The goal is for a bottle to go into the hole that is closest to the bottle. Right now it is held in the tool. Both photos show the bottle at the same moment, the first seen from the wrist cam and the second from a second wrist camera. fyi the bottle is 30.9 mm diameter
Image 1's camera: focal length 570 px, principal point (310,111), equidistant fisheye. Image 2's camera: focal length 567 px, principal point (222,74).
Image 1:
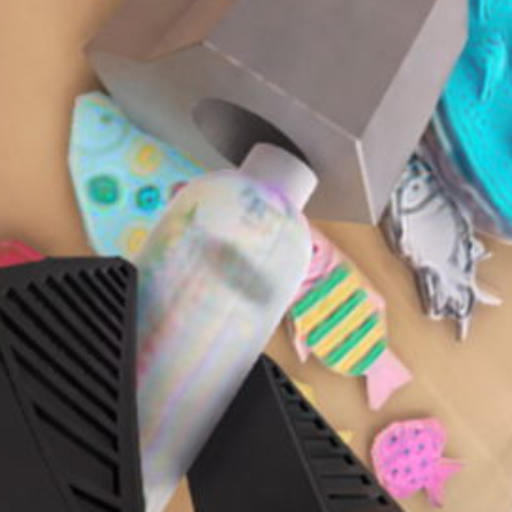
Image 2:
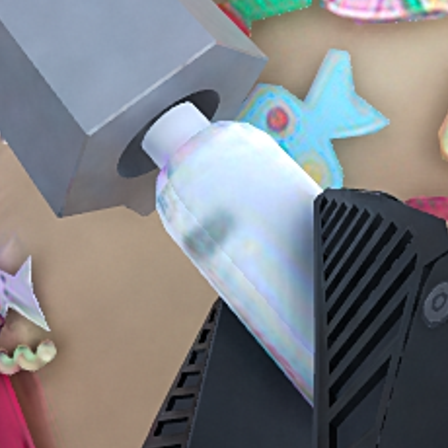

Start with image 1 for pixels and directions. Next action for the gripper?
Swing the bottle's rear end 3° toward the viewer, pivoting on its leading end. Move the bottle 8.4 mm to the left and 5.5 mm away from the viewer. Then push it straight in.
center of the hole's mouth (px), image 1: (251,147)
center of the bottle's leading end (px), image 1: (285,165)
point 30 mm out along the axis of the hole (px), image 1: (176,259)
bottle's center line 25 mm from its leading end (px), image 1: (222,264)
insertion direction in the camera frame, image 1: [0.47, -0.74, 0.48]
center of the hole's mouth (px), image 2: (170,134)
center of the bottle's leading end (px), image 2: (168,126)
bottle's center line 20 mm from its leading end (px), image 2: (224,189)
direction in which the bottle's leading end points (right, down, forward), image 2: [-0.66, -0.67, 0.33]
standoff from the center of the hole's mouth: 1.5 mm
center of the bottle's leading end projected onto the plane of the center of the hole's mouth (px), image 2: (164,121)
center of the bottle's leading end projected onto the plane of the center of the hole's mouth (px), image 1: (288,160)
